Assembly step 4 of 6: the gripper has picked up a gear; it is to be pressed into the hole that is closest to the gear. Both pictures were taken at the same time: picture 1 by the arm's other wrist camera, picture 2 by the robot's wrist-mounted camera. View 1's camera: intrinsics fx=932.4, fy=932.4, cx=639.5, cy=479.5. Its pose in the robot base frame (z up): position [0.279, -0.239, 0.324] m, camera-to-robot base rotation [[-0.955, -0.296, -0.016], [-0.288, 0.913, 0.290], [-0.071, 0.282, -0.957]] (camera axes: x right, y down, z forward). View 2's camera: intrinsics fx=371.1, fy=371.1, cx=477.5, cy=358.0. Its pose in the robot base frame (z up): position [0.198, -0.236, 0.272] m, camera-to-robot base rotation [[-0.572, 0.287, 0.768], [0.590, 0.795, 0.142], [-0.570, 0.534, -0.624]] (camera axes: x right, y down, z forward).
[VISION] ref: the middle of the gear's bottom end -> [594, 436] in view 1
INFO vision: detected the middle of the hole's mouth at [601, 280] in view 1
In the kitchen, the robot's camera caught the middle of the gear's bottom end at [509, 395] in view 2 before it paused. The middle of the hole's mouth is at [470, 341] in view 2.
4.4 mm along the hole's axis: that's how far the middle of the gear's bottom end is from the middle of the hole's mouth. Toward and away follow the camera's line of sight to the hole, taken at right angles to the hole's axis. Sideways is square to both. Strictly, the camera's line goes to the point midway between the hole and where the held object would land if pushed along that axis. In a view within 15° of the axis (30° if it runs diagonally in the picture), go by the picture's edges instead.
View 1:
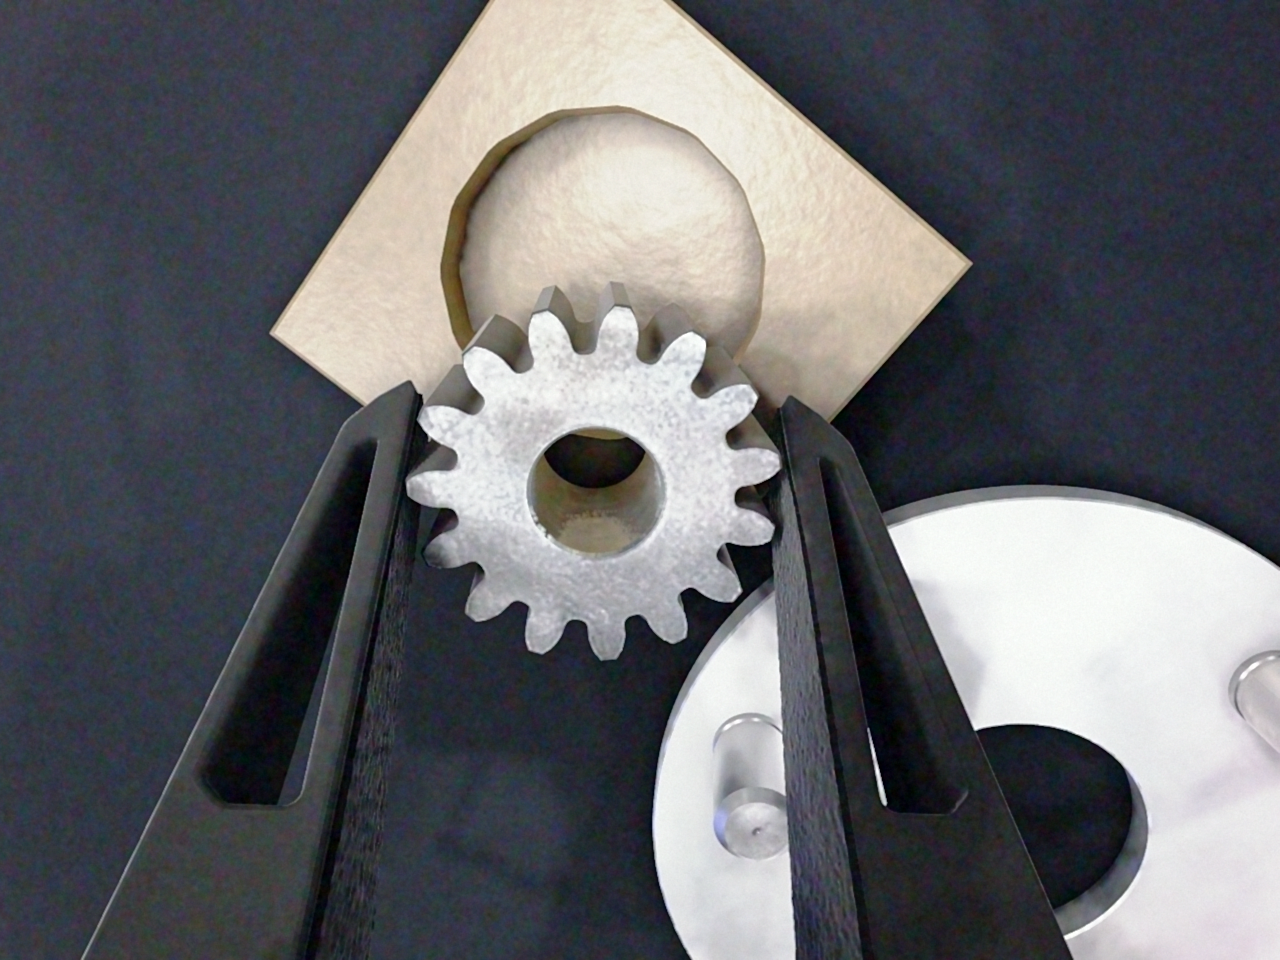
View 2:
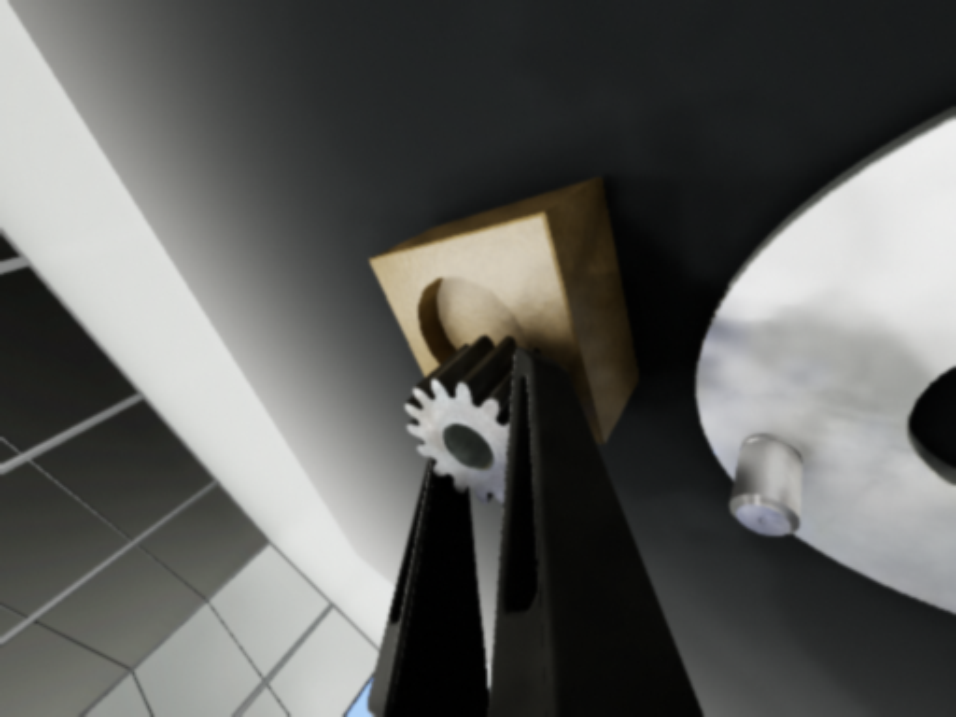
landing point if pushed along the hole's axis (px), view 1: [598, 429]
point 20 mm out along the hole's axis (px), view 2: [429, 376]
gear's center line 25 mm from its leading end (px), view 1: [595, 493]

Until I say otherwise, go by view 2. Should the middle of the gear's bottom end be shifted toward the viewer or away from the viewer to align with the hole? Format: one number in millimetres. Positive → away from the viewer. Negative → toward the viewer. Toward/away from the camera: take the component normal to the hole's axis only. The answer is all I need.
0.5

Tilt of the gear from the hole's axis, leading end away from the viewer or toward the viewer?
away
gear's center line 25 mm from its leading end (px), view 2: [467, 447]
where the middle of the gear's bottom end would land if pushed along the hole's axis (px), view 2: [516, 386]
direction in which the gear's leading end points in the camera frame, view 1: [-0.05, -0.30, 0.95]
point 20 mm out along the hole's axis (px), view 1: [582, 293]
